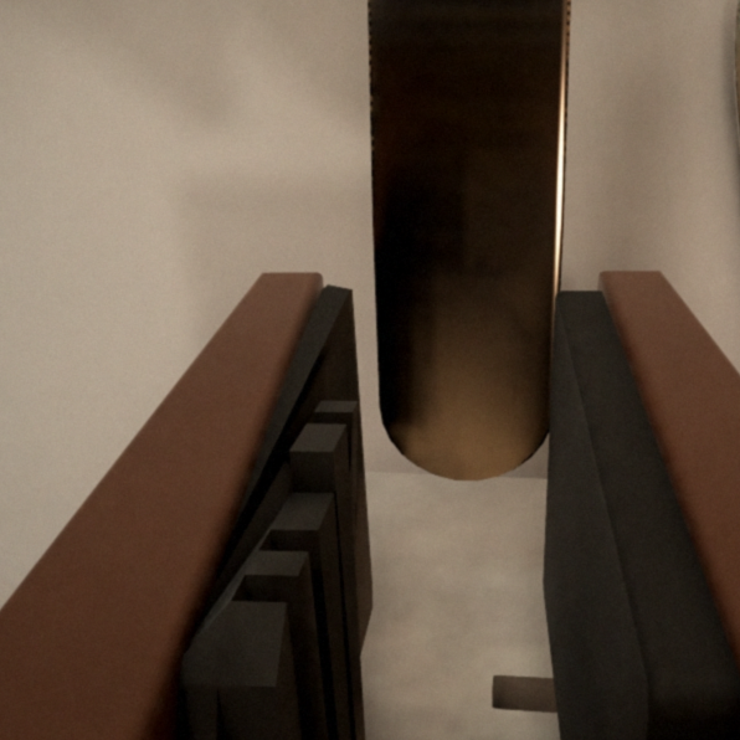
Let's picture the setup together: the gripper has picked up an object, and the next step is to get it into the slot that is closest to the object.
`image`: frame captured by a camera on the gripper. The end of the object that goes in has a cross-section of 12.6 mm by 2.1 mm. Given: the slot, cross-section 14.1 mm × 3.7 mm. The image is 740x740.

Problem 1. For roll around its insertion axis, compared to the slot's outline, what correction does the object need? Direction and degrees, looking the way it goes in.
Clockwise 2°
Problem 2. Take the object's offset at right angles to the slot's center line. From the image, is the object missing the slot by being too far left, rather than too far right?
Yes
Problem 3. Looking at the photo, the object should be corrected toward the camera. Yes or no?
Yes
